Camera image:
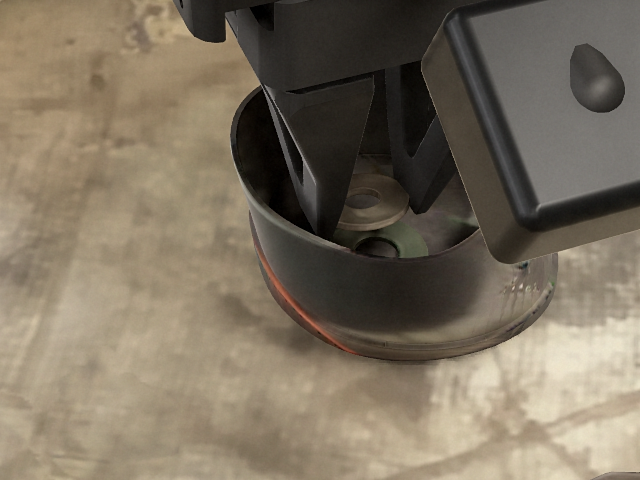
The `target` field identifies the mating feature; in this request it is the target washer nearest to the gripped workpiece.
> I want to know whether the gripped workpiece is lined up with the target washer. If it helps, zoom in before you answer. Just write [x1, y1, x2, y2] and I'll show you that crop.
[230, 120, 470, 360]
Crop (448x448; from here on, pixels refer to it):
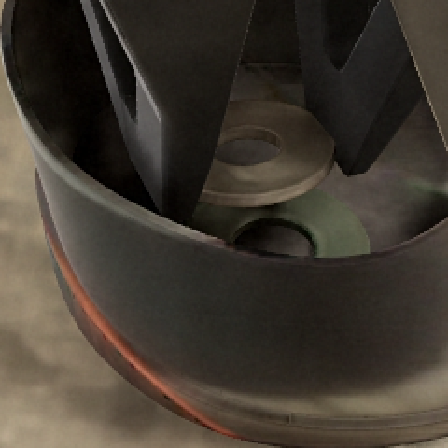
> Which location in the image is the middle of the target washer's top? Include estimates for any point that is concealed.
(272, 246)
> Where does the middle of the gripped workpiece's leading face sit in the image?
(246, 158)
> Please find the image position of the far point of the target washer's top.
(274, 178)
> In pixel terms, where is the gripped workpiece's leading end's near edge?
(243, 208)
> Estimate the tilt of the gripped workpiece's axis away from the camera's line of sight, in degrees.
57°
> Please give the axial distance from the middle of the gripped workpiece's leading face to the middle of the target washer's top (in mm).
15 mm
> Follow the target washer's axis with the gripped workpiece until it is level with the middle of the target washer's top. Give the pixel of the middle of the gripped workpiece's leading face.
(243, 238)
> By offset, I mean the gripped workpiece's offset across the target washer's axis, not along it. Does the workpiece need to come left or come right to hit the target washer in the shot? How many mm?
Right, 4 mm
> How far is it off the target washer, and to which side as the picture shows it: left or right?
4 mm to the left
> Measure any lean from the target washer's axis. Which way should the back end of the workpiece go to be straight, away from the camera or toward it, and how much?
Toward the camera, 10 degrees.
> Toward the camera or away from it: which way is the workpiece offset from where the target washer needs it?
Away
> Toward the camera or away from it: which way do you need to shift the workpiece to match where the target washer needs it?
Toward
